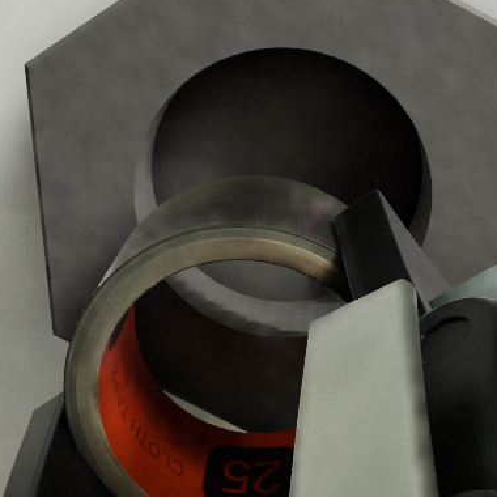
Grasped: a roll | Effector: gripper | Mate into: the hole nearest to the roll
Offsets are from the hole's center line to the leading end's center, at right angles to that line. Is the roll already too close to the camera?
No
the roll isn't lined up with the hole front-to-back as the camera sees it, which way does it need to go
forward, toward the camera
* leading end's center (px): (254, 321)
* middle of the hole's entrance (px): (281, 198)
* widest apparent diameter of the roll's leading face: 301 px
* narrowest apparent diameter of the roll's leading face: 281 px
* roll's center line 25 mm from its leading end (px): (242, 396)
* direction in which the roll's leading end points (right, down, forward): [0.07, -0.24, 0.97]
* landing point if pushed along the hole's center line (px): (258, 300)
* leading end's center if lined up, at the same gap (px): (278, 213)
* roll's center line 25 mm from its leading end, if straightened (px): (240, 397)
